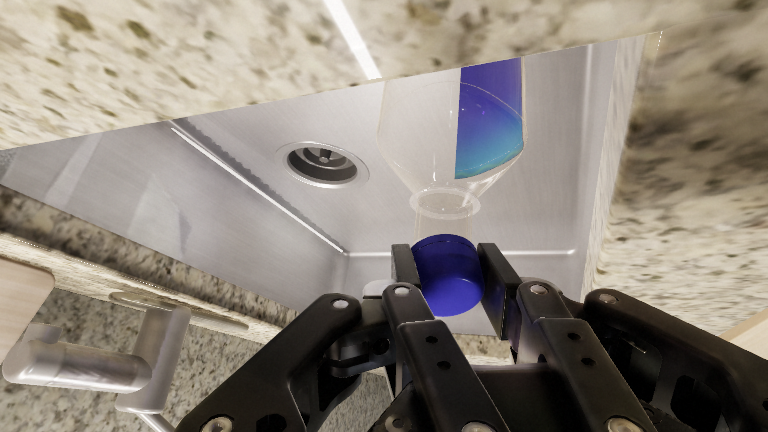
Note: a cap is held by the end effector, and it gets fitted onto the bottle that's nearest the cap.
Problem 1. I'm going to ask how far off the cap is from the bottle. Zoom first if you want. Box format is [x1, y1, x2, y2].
[400, 200, 530, 330]
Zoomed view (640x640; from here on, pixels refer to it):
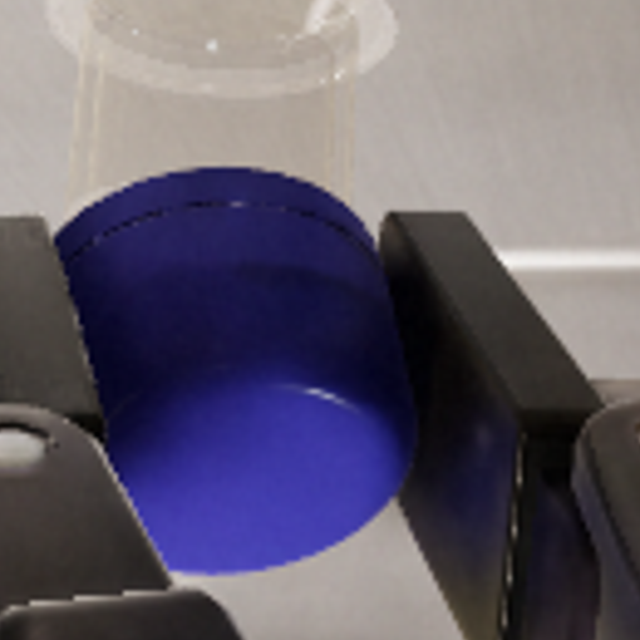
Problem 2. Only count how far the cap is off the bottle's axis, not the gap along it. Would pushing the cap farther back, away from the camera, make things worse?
No
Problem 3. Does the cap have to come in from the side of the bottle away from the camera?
No
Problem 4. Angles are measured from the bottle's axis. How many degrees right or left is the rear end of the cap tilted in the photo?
11° right.
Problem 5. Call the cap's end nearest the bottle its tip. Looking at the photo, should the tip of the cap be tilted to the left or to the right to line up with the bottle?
To the right.
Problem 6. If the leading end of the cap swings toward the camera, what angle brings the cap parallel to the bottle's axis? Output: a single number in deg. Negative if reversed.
23
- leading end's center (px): (201, 291)
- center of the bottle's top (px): (205, 233)
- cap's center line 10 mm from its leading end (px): (218, 384)
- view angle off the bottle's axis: 70 deg
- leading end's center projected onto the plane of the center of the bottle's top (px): (207, 204)
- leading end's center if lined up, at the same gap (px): (199, 317)
